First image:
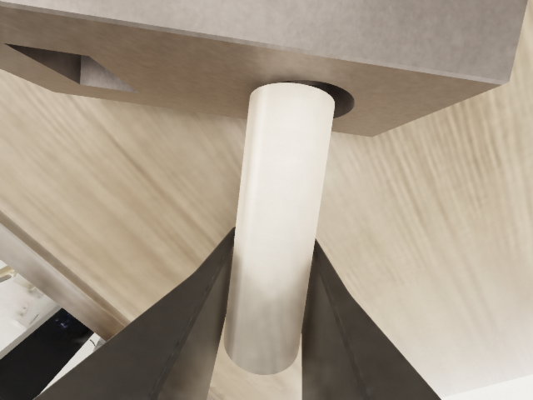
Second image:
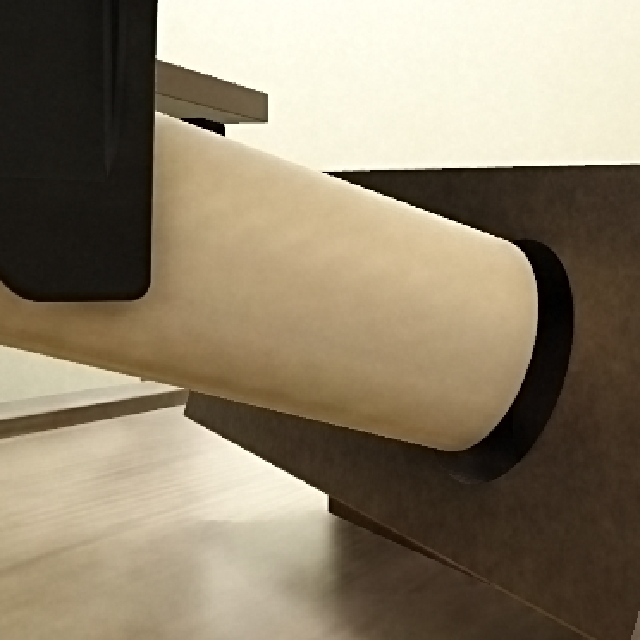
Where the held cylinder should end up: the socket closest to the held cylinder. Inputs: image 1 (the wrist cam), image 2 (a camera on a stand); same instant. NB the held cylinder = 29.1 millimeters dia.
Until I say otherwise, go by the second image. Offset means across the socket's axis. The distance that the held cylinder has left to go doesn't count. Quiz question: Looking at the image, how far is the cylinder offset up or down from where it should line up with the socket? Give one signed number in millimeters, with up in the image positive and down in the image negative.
+1.1 mm
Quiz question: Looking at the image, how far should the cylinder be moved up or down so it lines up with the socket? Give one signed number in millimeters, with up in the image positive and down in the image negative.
-1.1 mm
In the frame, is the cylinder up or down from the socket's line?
It's up from the line in the frame.
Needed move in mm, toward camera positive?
5.0 mm
